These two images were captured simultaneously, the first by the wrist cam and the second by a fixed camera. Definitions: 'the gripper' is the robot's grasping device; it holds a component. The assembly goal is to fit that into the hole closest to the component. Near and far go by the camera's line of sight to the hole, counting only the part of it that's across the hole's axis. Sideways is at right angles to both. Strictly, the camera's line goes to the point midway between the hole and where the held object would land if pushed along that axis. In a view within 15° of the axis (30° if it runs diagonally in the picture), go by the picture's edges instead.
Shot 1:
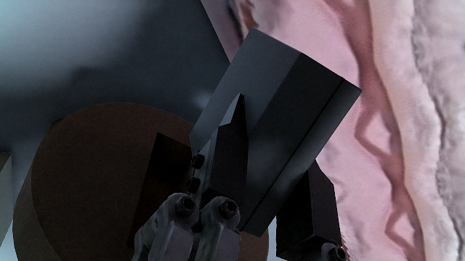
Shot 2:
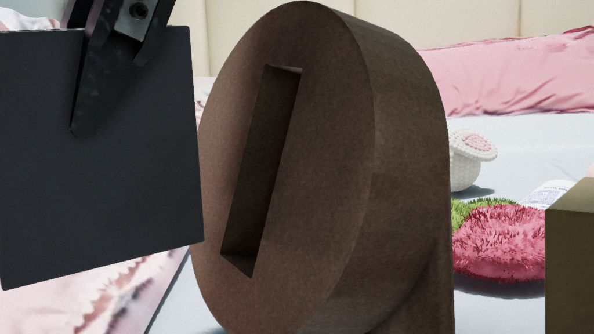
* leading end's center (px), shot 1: (218, 177)
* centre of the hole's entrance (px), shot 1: (169, 189)
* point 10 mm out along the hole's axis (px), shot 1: (178, 178)
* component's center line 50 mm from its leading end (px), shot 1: (272, 90)
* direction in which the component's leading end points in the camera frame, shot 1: [-0.51, 0.83, 0.24]
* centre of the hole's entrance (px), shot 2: (258, 167)
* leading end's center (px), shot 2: (183, 132)
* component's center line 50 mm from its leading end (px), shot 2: (44, 152)
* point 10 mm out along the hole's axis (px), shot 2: (235, 163)
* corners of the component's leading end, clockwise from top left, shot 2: (162, 24), (190, 25), (206, 242), (178, 220)
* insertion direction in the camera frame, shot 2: [0.82, 0.15, 0.56]
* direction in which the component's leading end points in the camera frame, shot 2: [0.84, -0.16, 0.51]
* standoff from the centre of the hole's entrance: 27.4 mm
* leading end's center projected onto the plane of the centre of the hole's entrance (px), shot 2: (246, 145)
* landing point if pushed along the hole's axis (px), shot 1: (190, 208)
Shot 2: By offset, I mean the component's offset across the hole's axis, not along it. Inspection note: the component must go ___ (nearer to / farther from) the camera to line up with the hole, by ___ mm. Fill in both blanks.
Nearer to, 13.1 mm
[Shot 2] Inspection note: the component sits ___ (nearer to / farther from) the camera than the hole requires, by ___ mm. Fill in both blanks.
Farther from, 13.1 mm
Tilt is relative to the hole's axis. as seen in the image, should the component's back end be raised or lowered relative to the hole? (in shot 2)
it should be raised.
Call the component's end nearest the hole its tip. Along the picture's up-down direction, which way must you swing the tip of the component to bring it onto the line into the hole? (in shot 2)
Downward
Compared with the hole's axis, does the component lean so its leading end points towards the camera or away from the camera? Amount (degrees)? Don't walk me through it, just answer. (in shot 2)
towards, 1°
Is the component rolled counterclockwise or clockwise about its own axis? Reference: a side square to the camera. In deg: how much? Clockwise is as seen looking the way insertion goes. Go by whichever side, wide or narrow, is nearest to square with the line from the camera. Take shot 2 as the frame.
clockwise, 12°
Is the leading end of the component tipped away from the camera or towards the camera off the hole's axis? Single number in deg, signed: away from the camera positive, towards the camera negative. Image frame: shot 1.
-17
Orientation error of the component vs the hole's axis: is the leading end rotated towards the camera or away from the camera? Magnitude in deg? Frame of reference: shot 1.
towards, 17°
